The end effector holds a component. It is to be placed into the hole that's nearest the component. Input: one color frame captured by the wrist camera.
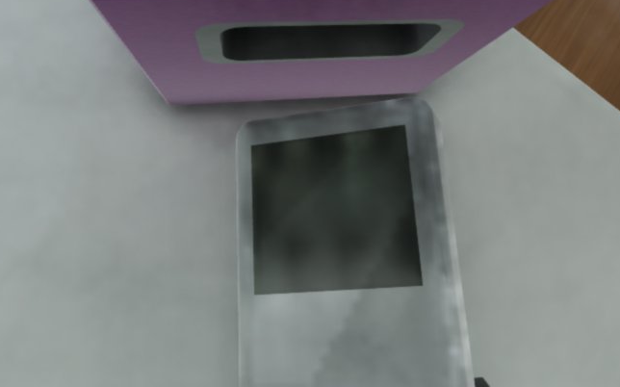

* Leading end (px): [337, 114]
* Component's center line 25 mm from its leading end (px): [346, 236]
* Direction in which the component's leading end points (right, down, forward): [-0.08, -0.95, 0.29]
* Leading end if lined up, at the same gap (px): [336, 115]
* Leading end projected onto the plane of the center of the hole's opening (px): [331, 40]
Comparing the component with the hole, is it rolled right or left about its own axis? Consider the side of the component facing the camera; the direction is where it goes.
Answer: Left
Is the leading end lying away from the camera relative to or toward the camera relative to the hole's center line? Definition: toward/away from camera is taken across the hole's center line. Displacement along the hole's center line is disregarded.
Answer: Toward
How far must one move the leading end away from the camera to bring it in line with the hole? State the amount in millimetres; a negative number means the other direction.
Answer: 2
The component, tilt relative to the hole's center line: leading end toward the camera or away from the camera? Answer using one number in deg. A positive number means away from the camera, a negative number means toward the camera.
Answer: 4
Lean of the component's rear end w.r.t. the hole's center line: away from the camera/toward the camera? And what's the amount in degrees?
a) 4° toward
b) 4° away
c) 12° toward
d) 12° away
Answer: a
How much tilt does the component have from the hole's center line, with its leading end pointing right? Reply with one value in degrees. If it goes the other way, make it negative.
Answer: 1
